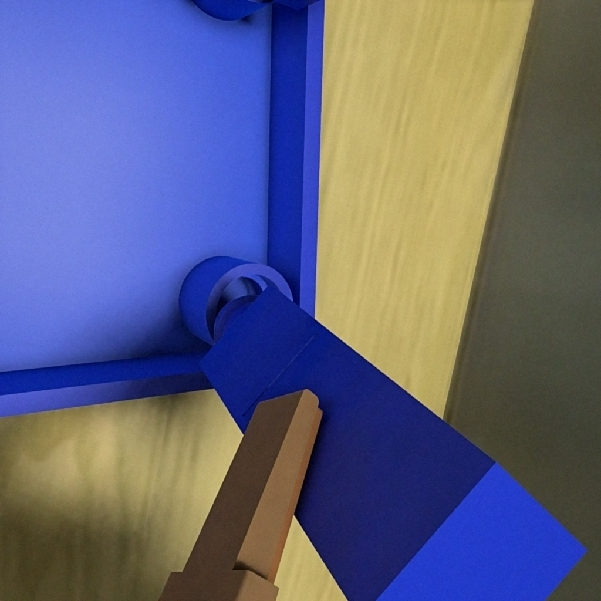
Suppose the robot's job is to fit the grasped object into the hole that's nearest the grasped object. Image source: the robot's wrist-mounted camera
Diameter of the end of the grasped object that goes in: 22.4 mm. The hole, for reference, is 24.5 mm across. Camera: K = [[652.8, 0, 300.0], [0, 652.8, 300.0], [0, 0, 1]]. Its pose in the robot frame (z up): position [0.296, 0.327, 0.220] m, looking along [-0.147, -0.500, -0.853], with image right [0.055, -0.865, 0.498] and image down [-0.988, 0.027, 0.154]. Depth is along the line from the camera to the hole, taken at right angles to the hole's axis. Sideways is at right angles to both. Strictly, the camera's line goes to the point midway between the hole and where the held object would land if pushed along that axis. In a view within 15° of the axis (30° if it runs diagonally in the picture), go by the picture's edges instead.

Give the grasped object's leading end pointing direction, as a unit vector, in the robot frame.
[0.13, -0.13, -0.98]
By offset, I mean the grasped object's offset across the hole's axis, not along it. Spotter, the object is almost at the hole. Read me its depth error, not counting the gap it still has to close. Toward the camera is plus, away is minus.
+2 mm
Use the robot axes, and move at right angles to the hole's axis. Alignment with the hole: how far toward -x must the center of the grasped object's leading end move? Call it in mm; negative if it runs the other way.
-4
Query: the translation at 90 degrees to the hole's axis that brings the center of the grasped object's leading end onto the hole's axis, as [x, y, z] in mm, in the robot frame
[3.8, -4.0, 0.0]
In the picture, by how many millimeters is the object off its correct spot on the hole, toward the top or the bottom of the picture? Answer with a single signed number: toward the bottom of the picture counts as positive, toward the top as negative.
+5 mm
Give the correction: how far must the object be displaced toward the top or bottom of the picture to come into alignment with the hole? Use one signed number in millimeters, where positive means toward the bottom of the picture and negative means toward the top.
-5 mm
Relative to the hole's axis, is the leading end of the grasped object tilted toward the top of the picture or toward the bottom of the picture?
up
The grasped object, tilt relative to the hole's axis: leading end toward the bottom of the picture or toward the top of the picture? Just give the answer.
up
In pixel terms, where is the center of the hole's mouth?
(251, 311)
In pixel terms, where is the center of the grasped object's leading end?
(244, 325)
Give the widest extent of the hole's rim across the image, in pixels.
75 px
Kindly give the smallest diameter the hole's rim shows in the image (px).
66 px
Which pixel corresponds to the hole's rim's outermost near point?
(219, 297)
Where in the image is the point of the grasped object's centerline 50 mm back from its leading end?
(303, 388)
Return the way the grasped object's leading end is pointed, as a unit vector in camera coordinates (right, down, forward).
[-0.37, -0.28, 0.89]
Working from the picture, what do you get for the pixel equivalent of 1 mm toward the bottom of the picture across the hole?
3.1
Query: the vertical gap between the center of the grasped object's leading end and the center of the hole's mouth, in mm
4 mm
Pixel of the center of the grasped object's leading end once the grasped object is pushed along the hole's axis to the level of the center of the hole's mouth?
(239, 323)
